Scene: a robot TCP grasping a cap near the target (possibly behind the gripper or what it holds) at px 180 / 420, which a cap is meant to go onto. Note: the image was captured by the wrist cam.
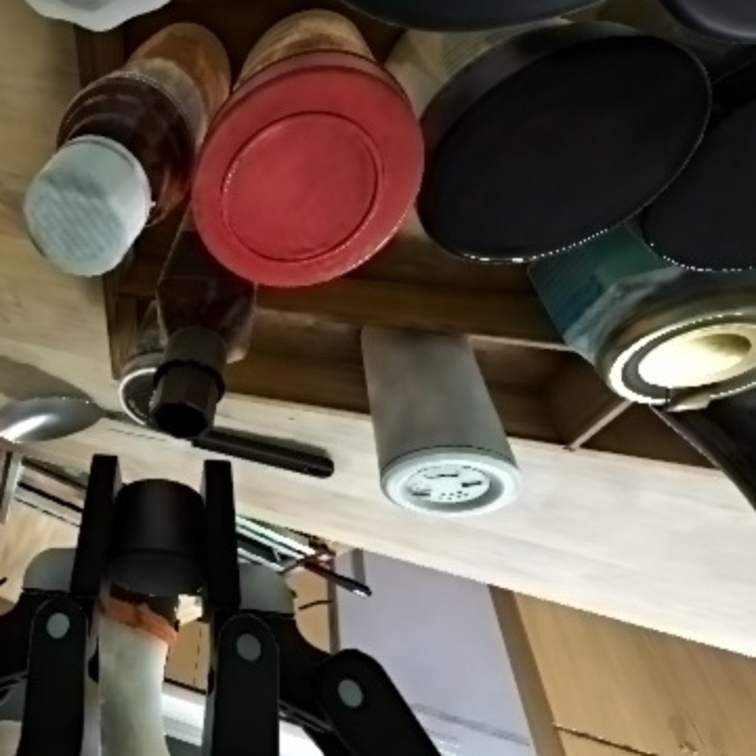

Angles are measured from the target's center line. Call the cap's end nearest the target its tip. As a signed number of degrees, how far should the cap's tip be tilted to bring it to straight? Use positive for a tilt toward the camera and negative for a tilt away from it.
+5°

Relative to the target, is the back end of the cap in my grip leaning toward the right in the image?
Yes

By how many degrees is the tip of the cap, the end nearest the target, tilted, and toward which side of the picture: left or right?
9° to the left
